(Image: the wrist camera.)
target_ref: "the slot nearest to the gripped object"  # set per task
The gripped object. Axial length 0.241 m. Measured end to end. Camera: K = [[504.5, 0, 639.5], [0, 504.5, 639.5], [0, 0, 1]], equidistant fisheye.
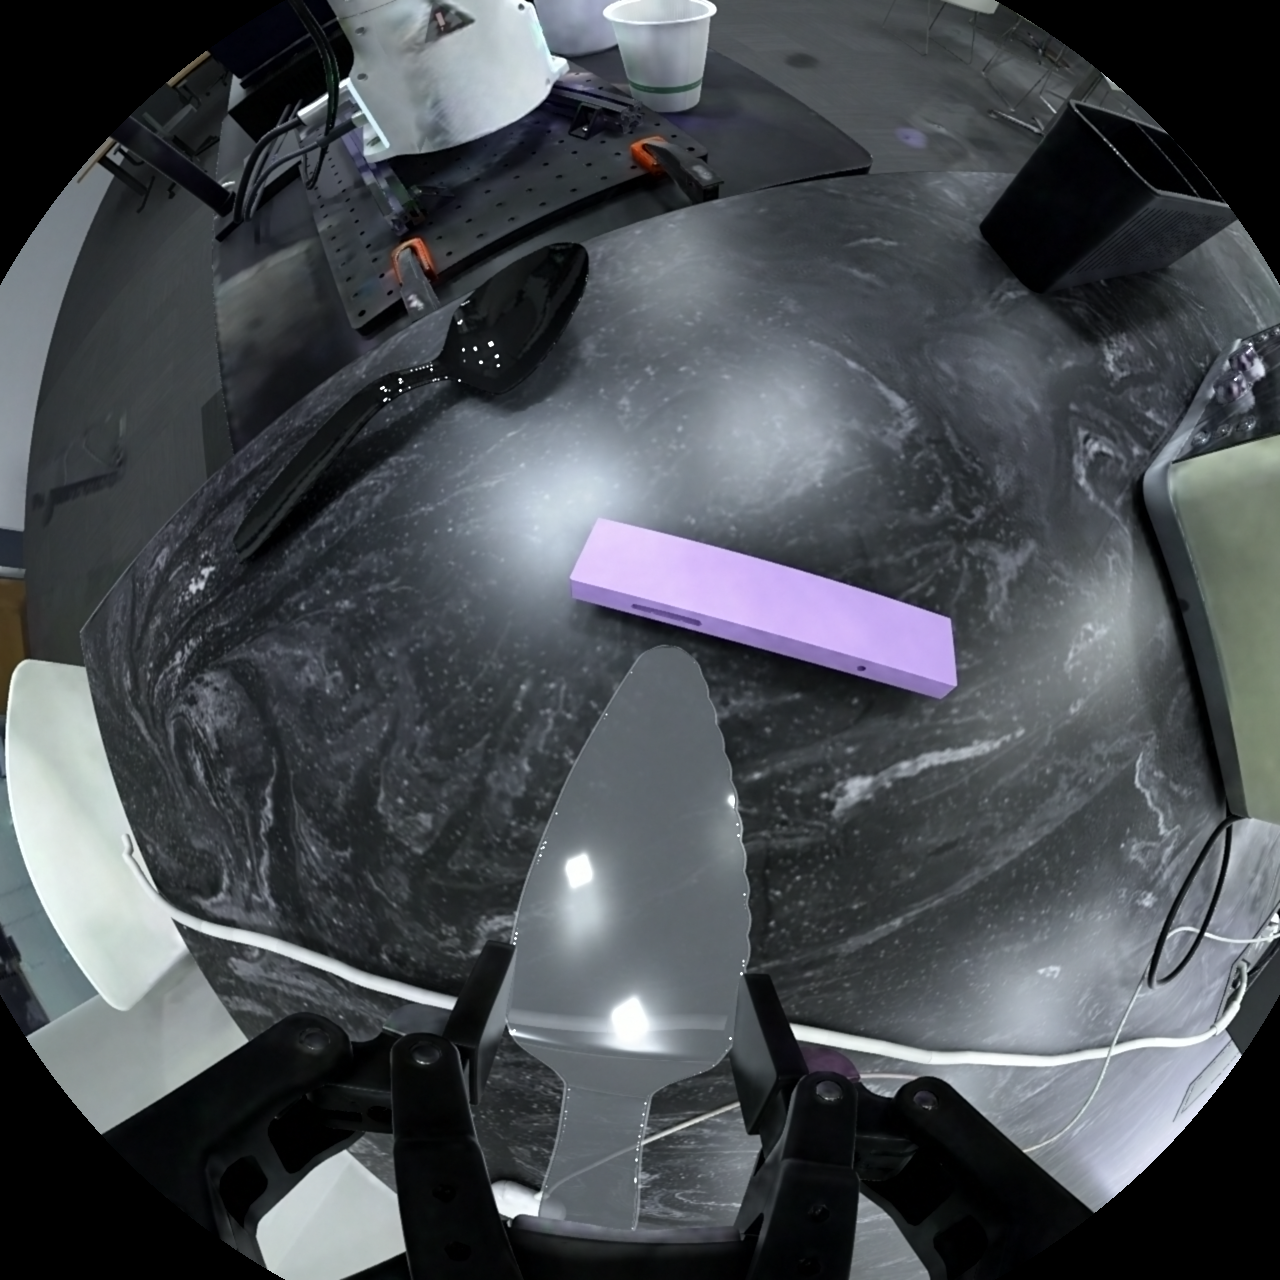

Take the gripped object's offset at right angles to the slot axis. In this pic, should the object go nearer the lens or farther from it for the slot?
Nearer
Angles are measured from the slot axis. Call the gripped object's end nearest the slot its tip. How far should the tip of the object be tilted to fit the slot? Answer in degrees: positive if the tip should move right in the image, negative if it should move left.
+8°
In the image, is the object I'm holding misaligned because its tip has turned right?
No
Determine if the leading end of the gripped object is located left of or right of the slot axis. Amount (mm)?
right, 4.3 mm
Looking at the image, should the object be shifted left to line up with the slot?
Yes
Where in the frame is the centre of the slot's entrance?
[666, 614]
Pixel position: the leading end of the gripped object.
[671, 645]
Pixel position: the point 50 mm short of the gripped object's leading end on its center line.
[651, 796]
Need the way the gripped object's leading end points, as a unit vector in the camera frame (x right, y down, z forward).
[0.13, -0.83, 0.55]
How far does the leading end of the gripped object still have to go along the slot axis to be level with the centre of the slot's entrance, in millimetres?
8.9 mm
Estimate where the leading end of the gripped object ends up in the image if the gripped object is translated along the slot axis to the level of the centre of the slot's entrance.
[677, 623]
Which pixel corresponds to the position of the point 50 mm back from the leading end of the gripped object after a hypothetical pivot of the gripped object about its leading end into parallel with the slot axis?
[628, 791]
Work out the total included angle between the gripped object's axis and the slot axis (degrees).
8°
